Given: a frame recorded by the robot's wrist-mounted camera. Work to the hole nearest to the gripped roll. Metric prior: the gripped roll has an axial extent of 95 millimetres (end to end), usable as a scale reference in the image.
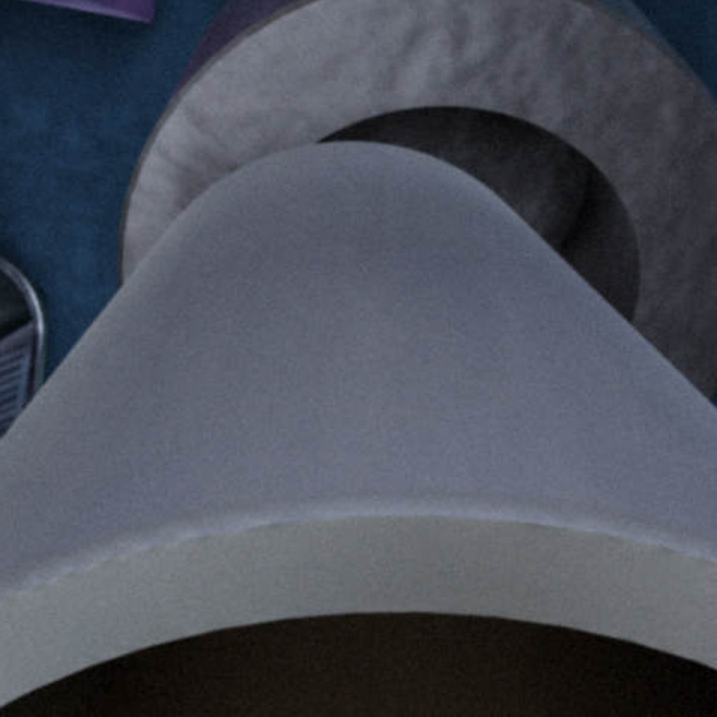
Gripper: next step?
Tilt the gripped roll's back end 3 degrees left and 14 degrees to the far side, pivoting on its leading end. Move the gripped roll 10 mm right and 3 mm to the far side. Then slide it straight in.
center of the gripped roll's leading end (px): (341, 347)
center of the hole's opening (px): (430, 292)
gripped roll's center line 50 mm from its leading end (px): (350, 546)
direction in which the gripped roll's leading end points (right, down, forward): [0.06, -0.22, 0.97]
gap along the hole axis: 19 mm
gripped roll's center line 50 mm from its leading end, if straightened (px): (322, 693)
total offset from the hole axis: 11 mm
